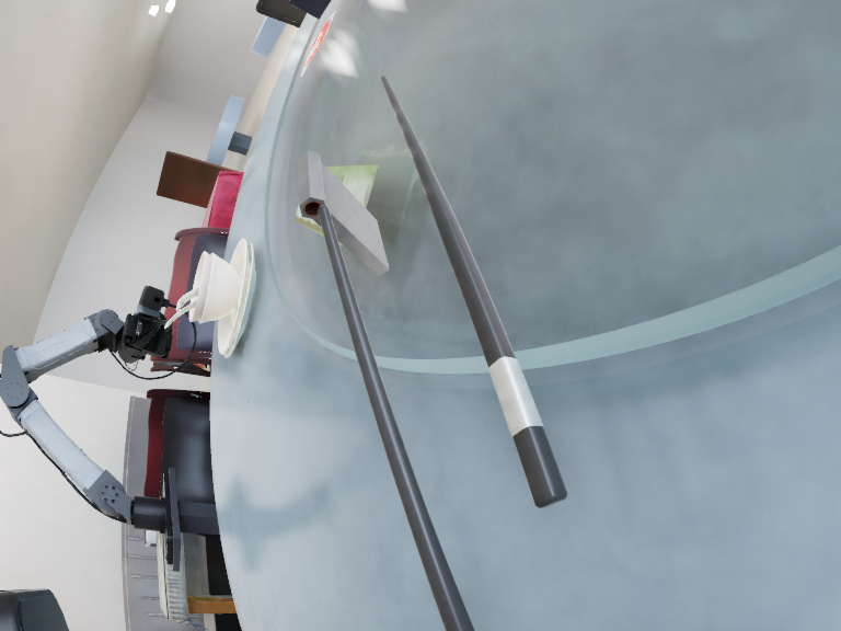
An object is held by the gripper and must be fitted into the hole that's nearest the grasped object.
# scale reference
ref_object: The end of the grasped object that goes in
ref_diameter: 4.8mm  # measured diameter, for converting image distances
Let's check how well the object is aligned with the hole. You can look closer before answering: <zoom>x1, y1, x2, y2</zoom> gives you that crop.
<zoom>270, 160, 380, 270</zoom>
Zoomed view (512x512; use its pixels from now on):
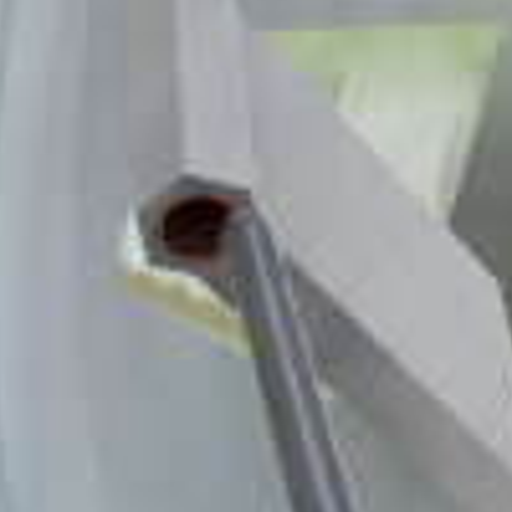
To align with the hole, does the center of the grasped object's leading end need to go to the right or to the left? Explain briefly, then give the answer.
Leading end at [243, 222], hole at [199, 228]
Gap along the axis ≈ 1.2 mm
Pushed straight in, it lands at [242, 214]
Its miss has a component of 44.3 px to the right
Scale that way ≈ 11.74 px/mm
Offset = 44.3 / 11.74 = 3.8 mm
Answer: left
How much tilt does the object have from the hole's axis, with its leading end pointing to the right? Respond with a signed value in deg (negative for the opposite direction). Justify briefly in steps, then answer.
Leading end at [243, 222]
20 mm back along its center line: [291, 400]
If it were straight, that would be at [260, 375]
The difference has a component of 29.7 px to the right
At about 12.8 px/mm, that's 29.7 / 12.8 = 2.3 mm
Its tail end leans asin(2.3 / 20) = 7° that way, so its leading end points to the left
Answer: -7
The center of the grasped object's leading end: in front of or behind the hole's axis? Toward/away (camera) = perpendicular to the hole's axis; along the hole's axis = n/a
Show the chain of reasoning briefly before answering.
Leading end at [243, 222], hole at [199, 228]
Gap along the axis ≈ 1.2 mm
Pushed straight in, it lands at [242, 214]
Its miss has a component of 8.8 px toward the viewer
Scale that way ≈ 9.4 px/mm
Offset = 8.8 / 9.4 = 0.9 mm
Answer: in front
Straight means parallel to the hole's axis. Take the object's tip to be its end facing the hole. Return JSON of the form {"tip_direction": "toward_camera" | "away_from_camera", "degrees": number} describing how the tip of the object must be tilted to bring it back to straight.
{"tip_direction": "away_from_camera", "degrees": 10}
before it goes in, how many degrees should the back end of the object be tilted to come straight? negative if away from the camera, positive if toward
+10°
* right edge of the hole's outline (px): [237, 223]
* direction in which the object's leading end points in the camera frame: [-0.32, -0.84, 0.44]
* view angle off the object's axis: 47°
